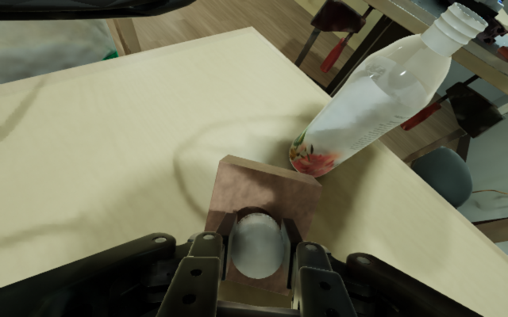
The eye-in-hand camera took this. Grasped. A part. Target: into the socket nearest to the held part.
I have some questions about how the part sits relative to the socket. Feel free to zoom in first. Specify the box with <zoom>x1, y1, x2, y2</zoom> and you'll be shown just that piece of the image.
<zoom>210, 180, 330, 300</zoom>
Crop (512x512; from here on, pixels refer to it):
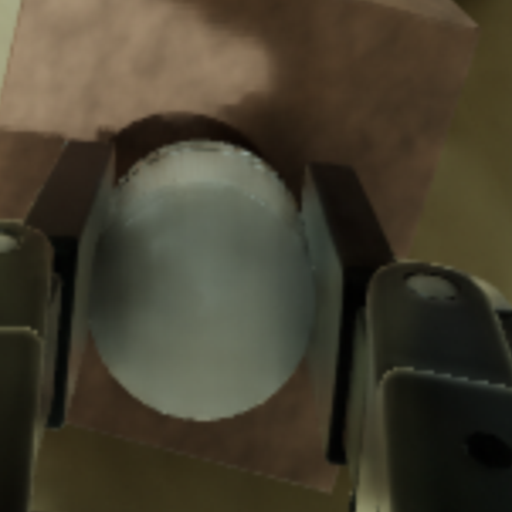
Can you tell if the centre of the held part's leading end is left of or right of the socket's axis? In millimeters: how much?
right, 4.0 mm
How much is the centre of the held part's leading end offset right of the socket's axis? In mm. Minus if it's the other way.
4.0
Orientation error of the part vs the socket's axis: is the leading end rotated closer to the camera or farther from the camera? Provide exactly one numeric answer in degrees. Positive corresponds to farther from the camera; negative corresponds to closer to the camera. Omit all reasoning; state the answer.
17
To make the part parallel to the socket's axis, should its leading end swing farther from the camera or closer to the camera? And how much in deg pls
closer, 17°
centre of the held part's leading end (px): (201, 246)
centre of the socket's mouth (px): (180, 203)
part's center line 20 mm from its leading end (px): (201, 290)
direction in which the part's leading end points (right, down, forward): [0.02, 0.13, 0.99]
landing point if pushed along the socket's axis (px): (204, 206)
